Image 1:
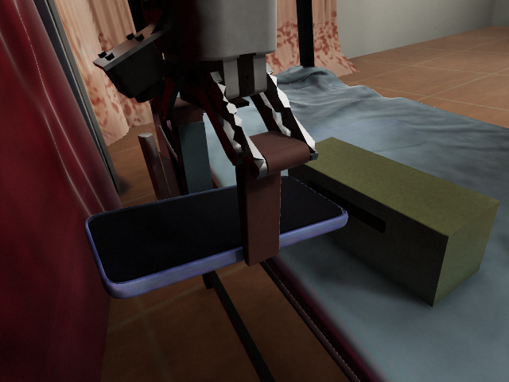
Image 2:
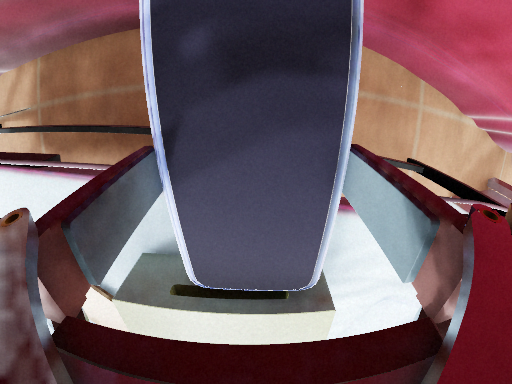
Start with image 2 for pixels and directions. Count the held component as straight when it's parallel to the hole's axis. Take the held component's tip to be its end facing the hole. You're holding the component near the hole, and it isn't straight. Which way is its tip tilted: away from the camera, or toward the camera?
away

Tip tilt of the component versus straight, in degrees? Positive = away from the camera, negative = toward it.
+11°

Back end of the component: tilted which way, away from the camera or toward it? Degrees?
Toward the camera, 11°

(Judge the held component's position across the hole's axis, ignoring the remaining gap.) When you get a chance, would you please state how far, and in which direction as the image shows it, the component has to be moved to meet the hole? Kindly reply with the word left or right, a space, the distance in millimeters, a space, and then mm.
left 16.6 mm

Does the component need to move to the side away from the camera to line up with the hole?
Yes

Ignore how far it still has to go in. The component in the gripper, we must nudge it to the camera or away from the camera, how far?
Away from the camera, 5.1 mm.
